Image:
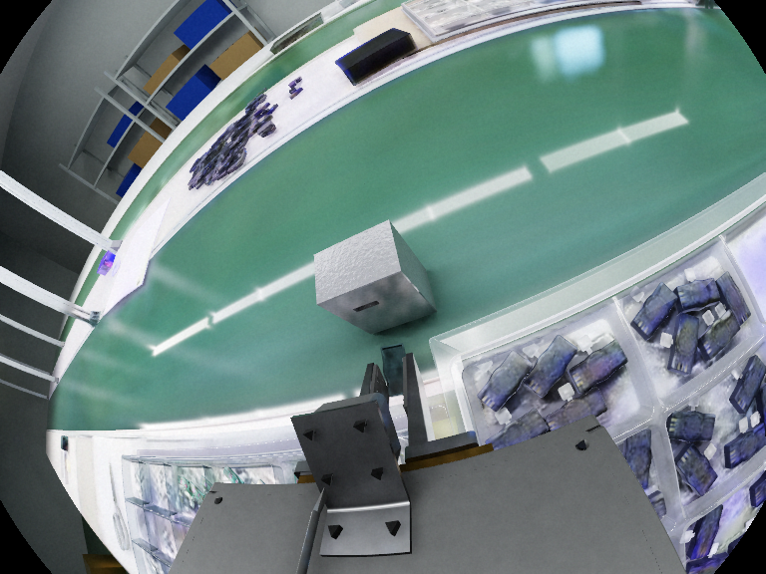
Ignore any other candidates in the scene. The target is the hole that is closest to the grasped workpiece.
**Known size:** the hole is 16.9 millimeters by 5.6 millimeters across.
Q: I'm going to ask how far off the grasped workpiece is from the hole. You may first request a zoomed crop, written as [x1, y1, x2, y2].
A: [290, 270, 450, 430]
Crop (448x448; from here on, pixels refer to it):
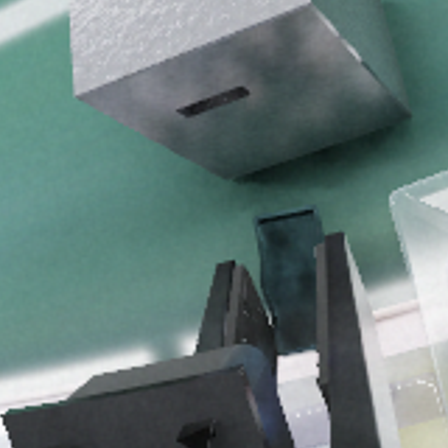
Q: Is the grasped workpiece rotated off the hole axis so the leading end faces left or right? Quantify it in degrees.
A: Left, 1°
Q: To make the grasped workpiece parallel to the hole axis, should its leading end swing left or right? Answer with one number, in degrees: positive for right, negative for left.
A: 1
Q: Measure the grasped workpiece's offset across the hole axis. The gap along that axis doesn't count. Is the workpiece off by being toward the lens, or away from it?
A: Away from the lens, 17.8 mm.
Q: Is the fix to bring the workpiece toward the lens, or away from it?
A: Toward the lens, 17.8 mm.
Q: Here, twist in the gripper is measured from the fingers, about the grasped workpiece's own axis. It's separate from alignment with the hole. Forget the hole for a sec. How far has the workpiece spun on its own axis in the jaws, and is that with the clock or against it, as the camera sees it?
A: 13 degrees with the clock
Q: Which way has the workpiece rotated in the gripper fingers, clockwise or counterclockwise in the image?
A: Clockwise
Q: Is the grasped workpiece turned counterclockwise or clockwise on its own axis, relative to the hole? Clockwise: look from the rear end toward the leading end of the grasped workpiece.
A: Clockwise
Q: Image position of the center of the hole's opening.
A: (213, 102)
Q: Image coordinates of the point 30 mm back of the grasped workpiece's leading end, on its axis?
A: (310, 338)
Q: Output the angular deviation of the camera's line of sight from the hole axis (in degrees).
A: 64°
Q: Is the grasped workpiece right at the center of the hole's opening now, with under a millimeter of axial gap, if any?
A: No
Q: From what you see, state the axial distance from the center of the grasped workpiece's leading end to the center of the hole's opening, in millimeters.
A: 22.4 mm
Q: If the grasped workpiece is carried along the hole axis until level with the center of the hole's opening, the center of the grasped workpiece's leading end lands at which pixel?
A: (268, 125)
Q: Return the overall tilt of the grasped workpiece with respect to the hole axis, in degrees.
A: 1°
